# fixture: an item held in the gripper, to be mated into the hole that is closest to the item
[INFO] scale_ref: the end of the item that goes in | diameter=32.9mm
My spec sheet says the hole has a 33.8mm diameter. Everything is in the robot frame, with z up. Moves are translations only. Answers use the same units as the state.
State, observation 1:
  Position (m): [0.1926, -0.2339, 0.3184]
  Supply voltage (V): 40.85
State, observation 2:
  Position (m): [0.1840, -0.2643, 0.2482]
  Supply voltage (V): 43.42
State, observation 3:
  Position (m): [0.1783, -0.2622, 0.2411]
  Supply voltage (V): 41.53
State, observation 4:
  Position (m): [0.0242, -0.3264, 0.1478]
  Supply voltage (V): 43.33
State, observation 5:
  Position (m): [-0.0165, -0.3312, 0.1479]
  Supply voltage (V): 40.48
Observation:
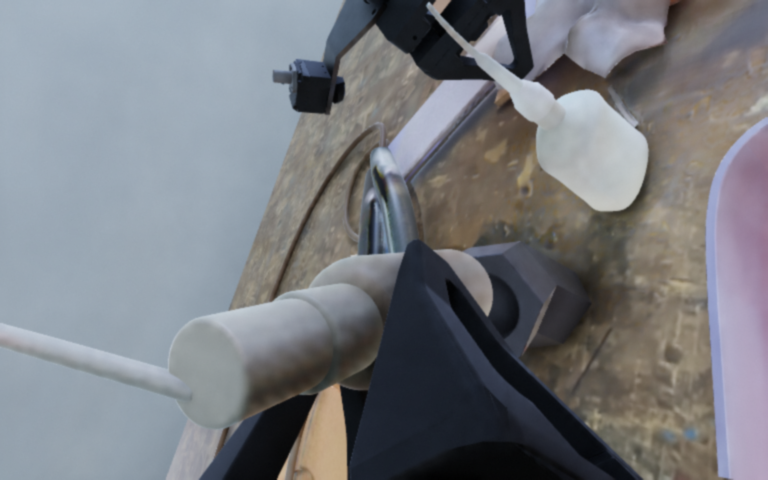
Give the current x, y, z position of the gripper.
[-0.0165, -0.3312, 0.1479]
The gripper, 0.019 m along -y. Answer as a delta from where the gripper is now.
[0.0000, -0.0190, 0.0000]
